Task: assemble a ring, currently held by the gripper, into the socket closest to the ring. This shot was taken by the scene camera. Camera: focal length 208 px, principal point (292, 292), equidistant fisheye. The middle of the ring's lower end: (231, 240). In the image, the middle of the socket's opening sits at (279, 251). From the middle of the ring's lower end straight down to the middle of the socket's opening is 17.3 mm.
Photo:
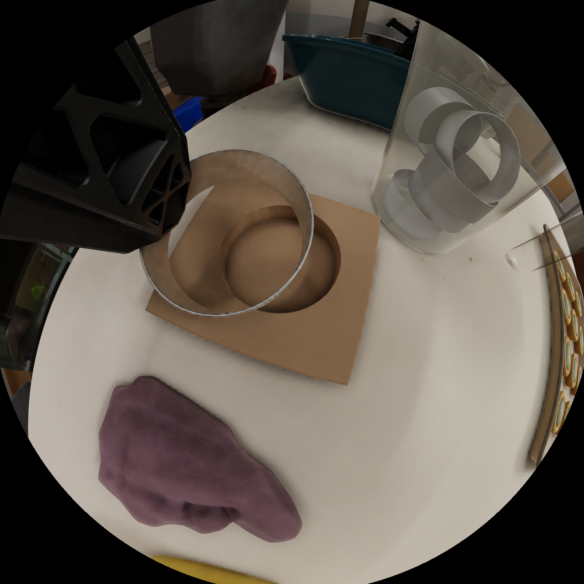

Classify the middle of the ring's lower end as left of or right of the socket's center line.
left

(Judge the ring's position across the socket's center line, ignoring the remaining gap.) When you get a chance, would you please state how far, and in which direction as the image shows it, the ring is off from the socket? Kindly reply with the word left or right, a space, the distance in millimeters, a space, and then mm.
left 16.4 mm

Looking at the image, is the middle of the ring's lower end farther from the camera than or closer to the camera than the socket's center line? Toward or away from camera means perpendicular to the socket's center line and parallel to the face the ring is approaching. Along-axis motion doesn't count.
closer

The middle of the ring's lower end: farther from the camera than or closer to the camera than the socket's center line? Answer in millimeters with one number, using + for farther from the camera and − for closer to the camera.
-1.5

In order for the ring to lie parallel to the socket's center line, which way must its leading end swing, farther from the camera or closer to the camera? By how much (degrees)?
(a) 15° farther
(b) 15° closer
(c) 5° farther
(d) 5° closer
b
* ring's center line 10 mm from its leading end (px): (224, 229)
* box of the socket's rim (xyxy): [219, 205, 340, 313]
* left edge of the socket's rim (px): (219, 264)
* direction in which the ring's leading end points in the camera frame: [-0.09, 0.06, 0.99]
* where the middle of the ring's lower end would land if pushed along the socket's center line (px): (240, 263)
